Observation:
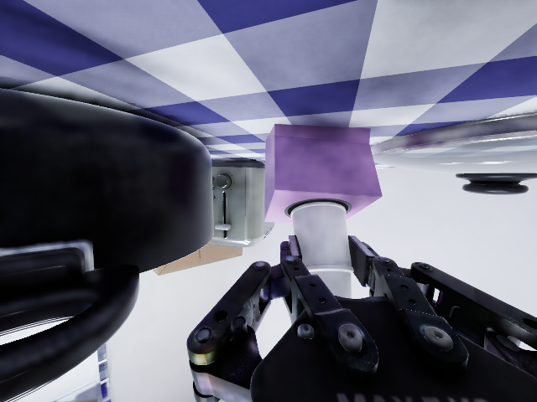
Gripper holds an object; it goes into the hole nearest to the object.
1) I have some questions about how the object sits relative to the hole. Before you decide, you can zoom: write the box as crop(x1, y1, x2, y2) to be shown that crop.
crop(230, 160, 380, 310)
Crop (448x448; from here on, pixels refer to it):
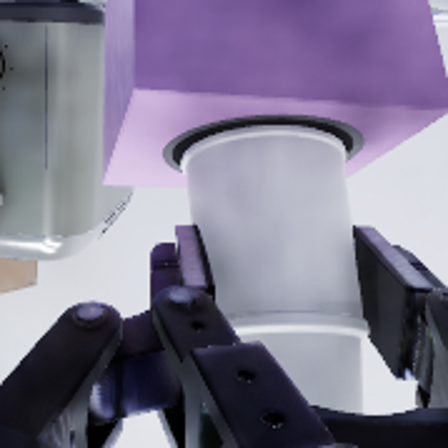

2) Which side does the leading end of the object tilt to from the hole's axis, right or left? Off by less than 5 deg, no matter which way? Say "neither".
neither

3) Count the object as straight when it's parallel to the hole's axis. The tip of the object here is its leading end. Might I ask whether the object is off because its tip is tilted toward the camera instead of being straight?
No

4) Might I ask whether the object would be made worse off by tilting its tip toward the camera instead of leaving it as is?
No

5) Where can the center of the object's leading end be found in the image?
(261, 158)

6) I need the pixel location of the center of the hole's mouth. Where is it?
(260, 152)

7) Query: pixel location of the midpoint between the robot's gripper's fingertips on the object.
(268, 252)

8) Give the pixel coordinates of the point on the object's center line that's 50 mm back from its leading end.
(282, 342)

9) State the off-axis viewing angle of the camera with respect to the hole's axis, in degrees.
70 deg

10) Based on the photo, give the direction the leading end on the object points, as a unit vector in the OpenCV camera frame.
[0.01, -0.89, 0.45]

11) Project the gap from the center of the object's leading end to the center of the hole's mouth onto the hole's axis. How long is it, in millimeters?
2.8 mm

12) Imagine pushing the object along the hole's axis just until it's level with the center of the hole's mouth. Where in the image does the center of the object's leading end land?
(260, 149)
